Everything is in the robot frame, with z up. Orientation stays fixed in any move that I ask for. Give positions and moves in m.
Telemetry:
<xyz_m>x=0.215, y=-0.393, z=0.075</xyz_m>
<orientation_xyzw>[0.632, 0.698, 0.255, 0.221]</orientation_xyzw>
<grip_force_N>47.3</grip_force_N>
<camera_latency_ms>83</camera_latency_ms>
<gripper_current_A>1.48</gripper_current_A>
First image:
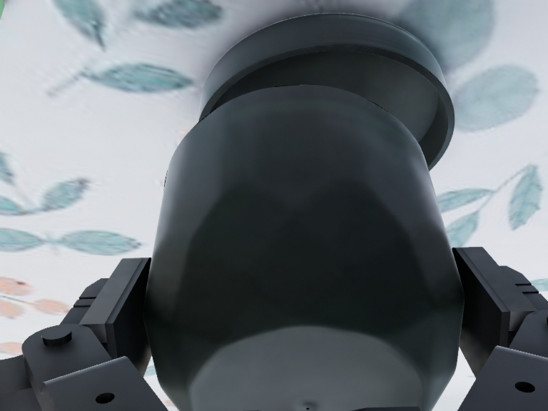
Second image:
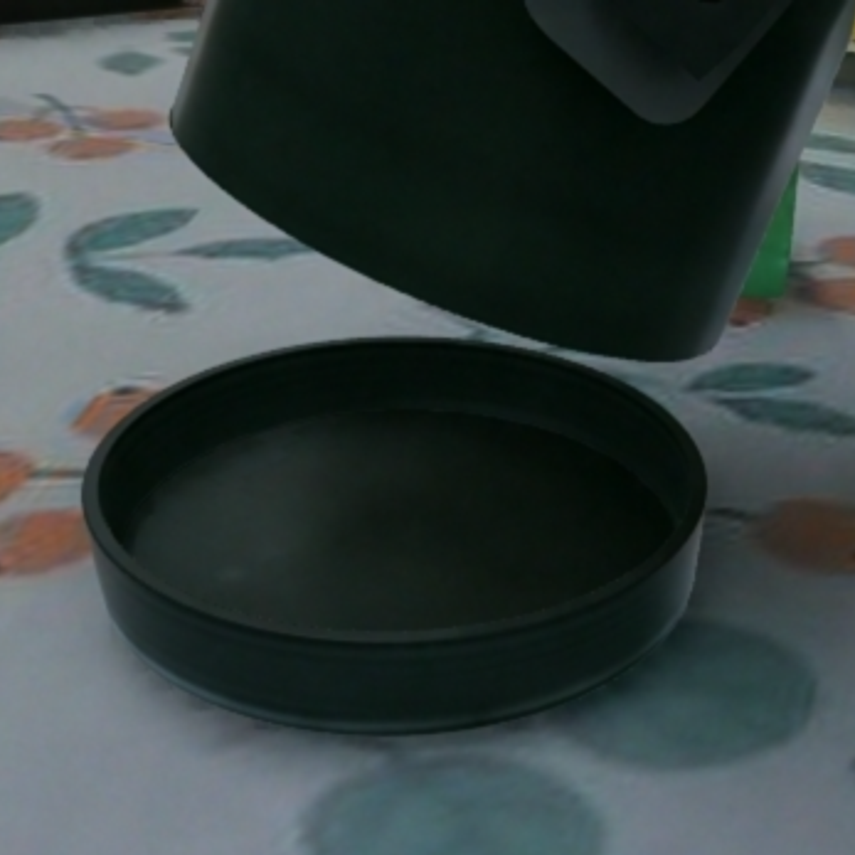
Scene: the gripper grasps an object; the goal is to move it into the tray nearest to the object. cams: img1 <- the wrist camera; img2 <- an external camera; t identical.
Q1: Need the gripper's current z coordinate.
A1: 0.075 m

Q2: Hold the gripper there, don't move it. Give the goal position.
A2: x=0.215, y=-0.393, z=0.075

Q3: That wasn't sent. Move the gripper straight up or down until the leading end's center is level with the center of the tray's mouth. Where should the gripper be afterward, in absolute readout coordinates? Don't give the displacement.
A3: x=0.215, y=-0.393, z=0.044
